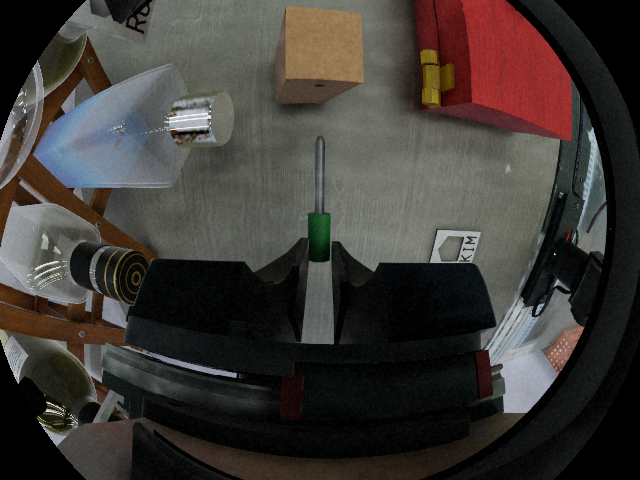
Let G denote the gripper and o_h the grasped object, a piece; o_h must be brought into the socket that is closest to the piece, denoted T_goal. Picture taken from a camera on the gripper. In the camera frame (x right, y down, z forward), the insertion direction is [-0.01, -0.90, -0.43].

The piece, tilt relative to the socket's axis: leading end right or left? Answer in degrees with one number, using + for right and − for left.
1
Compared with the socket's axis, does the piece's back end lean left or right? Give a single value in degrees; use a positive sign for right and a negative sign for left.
-1
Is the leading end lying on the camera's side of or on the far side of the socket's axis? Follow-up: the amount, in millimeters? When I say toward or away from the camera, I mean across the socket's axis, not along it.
Unclear from this view: somewhere between 8 mm to the camera's side and 4 mm to the far side. I'd look again from closer, or from another side.
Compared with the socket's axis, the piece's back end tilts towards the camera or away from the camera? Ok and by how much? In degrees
towards, 11°
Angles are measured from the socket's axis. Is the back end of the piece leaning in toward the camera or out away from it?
toward
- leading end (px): (320, 135)
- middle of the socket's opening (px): (319, 85)
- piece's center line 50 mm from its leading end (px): (319, 216)
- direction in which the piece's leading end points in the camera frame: [0.01, -0.97, -0.25]
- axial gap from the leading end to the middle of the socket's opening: 32 mm
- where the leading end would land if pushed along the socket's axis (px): (319, 85)
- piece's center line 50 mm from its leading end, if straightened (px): (321, 212)
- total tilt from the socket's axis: 11°
